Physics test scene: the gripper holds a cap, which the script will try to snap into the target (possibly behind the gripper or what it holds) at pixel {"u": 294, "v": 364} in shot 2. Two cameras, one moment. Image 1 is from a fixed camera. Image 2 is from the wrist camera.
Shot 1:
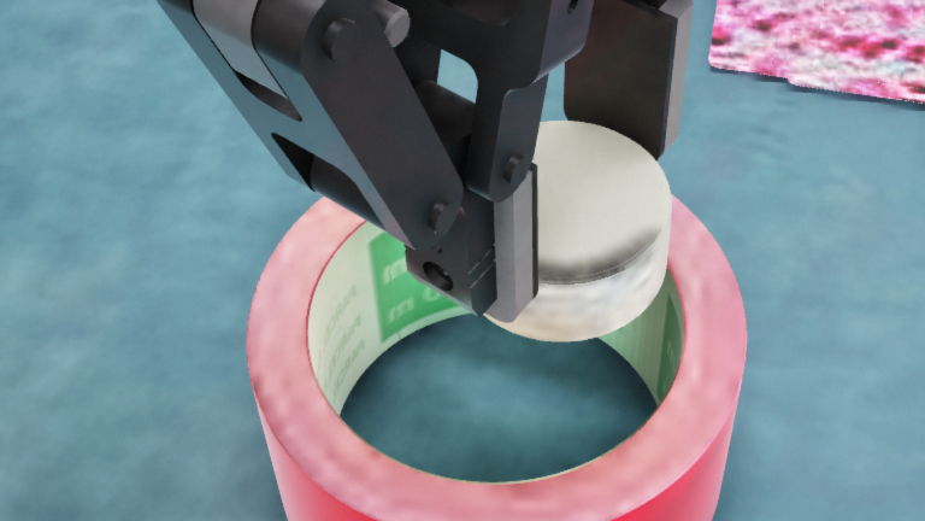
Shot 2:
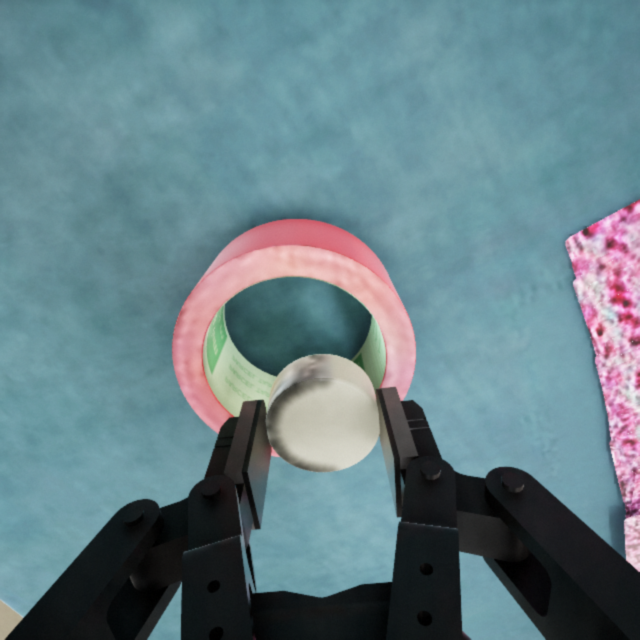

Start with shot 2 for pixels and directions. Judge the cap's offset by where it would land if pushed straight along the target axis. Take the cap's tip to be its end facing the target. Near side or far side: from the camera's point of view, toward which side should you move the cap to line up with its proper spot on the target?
Near side

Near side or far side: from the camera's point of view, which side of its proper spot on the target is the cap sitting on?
Far side

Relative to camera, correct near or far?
Near

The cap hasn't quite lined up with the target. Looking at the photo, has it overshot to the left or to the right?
It has overshot to the right.

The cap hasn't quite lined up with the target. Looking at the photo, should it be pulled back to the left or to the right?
It should be pulled back to the left.

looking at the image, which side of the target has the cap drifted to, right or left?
right
